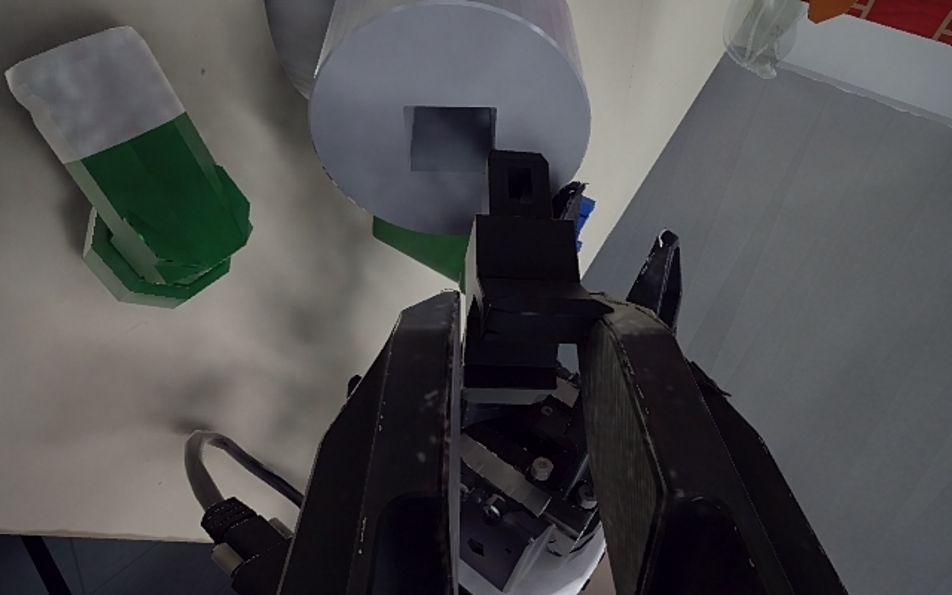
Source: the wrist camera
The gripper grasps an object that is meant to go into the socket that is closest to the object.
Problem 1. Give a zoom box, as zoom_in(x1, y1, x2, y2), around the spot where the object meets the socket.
zoom_in(260, 30, 730, 500)
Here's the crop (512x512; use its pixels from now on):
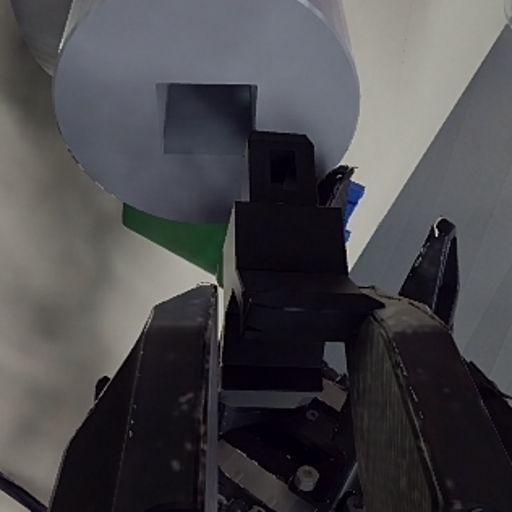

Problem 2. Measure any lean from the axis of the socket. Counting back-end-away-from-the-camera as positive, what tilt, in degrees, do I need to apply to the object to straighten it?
-11 degrees

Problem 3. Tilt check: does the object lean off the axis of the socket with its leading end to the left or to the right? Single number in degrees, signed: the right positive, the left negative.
0

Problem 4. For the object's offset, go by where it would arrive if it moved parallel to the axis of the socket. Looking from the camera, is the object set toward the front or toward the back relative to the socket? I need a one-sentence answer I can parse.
It is set toward the front.

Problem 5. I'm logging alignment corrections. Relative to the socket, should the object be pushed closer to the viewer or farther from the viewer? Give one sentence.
It should be pushed farther from the viewer.

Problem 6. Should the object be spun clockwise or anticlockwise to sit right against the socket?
anticlockwise

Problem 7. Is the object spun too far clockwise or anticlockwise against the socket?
clockwise
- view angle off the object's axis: 51°
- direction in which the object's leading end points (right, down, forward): [-0.01, -0.90, 0.44]

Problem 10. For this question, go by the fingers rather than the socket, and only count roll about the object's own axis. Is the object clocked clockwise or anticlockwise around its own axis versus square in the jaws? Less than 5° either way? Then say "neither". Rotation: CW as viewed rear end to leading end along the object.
clockwise
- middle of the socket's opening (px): (207, 121)
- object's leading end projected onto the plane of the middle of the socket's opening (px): (273, 111)
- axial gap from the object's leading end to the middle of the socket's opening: 10.0 mm
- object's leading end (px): (275, 145)
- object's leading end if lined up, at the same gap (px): (206, 154)
